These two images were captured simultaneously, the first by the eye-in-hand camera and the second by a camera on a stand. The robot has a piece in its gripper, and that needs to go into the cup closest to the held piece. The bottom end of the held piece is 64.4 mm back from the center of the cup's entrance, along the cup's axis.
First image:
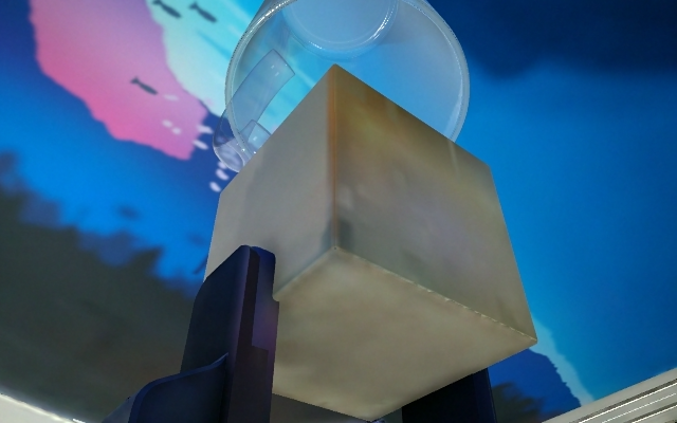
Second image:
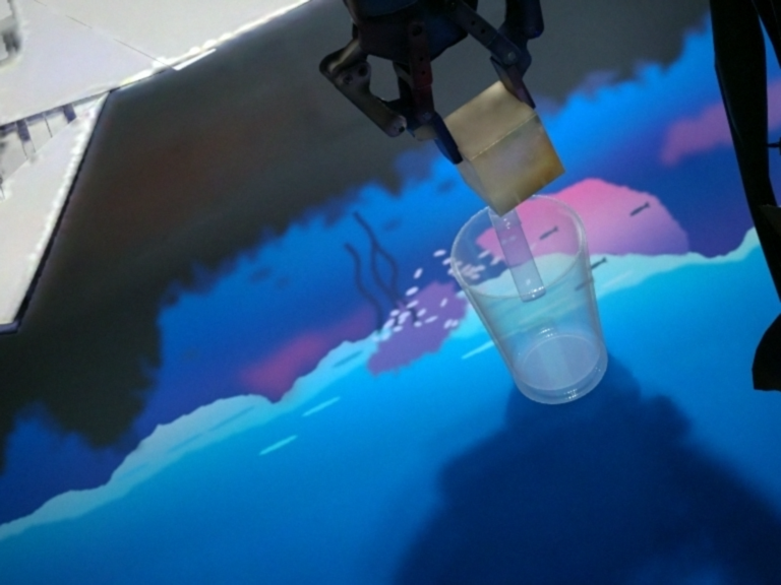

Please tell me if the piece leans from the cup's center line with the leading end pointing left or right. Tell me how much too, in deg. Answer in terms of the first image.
Right, 1°
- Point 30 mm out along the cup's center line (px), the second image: x=505, y=213

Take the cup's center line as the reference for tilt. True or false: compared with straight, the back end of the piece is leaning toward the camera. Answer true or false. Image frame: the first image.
false

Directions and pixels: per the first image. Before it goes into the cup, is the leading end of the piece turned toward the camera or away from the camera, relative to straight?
toward
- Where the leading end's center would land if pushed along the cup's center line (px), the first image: x=344, y=70
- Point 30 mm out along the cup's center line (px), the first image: x=351, y=153
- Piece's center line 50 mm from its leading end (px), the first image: x=358, y=356
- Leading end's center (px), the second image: x=514, y=177
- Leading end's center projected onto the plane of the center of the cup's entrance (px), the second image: x=538, y=245
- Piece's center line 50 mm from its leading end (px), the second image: x=484, y=119

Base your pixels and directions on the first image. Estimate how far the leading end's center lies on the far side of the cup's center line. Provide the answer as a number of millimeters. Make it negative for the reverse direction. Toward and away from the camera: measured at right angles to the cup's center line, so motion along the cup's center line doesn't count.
-15.0

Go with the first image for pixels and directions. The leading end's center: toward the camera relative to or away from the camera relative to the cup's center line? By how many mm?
Toward, 15.0 mm
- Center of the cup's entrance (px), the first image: x=347, y=108
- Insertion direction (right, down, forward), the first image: [-0.02, -0.64, 0.77]
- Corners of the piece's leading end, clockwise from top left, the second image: x=464, y=182, x=528, y=138, x=566, y=172, x=500, y=218
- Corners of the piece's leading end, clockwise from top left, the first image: x=334, y=60, x=490, y=165, x=363, y=260, x=219, y=192
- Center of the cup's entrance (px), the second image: x=516, y=244
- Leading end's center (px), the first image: x=351, y=179

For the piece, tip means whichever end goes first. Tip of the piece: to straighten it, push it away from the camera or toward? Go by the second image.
Away

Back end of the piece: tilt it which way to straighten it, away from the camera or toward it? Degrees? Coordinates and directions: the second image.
Toward the camera, 5°

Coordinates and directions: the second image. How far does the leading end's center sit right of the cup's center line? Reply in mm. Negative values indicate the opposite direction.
+13.0

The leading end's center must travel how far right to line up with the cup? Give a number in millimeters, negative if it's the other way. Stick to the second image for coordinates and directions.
-13.0
